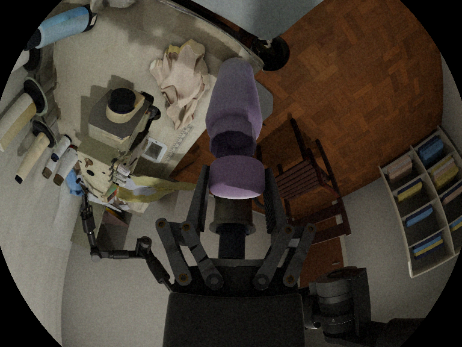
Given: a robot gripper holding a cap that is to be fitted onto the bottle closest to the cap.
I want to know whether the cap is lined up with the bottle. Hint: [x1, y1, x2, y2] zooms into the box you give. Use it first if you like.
[200, 100, 300, 200]
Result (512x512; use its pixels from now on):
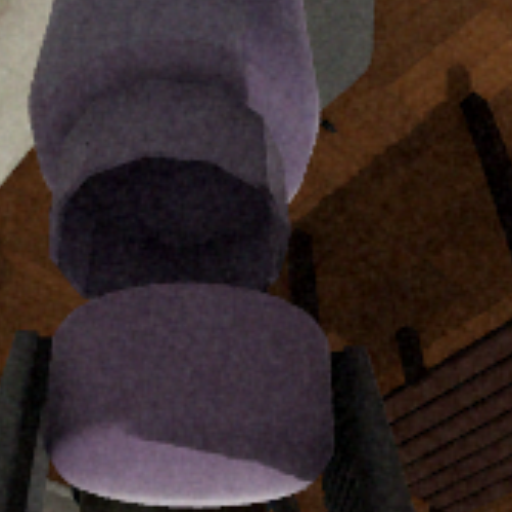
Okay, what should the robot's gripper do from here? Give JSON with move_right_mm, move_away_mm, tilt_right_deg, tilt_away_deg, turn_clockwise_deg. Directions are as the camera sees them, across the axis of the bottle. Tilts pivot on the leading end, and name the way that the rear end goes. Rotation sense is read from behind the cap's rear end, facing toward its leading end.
{"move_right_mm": -5.2, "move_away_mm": -12.7, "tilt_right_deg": -1, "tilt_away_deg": -14, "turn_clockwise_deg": 0}
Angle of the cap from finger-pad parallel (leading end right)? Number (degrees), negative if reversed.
-1
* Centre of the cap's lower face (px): [190, 347]
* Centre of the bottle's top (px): [168, 245]
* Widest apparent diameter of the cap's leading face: 274 px
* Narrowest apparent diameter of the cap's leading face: 116 px
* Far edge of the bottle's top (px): [166, 324]
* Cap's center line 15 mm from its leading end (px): [189, 417]
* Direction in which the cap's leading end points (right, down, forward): [0.03, -0.92, 0.38]
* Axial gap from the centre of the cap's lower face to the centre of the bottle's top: 16 mm
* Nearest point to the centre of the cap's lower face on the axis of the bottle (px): [165, 305]
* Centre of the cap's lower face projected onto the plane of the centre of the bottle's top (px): [191, 288]
